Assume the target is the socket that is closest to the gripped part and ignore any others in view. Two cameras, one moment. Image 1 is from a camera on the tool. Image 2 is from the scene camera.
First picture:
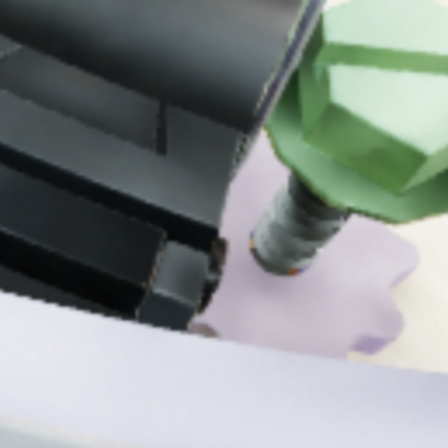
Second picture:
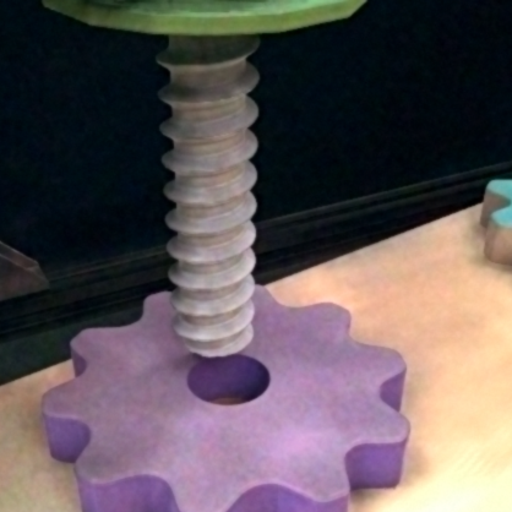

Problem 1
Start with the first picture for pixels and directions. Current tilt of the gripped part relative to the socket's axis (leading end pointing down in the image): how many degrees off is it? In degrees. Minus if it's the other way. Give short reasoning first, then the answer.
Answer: Leading end at (281, 242)
50 mm back along its center line: (388, 93)
If it were straight, that would be at (389, 98)
The difference has a component of 4.5 px up in the image
At about 6.2 px/mm, that's 4.5 / 6.2 = 0.7 mm
Its top leans asin(0.7 / 50) = 1° that way, so its leading end points down in the image
So: 1
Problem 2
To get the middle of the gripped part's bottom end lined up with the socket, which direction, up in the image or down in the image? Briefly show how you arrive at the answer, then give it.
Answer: Leading end at (281, 242), socket at (282, 245)
Gap along the axis ≈ 5.8 mm
Pushed straight in, it lands at (271, 254)
Its miss has a component of 10.2 px down in the image
Scale that way ≈ 5.01 px/mm
Offset = 10.2 / 5.01 = 2.0 mm
So: up
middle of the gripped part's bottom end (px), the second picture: (216, 336)
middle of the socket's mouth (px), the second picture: (228, 377)
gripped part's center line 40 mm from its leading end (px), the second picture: (211, 46)
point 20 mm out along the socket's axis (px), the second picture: (225, 256)
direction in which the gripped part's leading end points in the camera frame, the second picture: [-0.01, 0.80, 0.60]
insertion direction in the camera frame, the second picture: [0.00, 0.80, 0.60]
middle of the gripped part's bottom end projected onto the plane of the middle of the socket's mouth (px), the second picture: (217, 368)
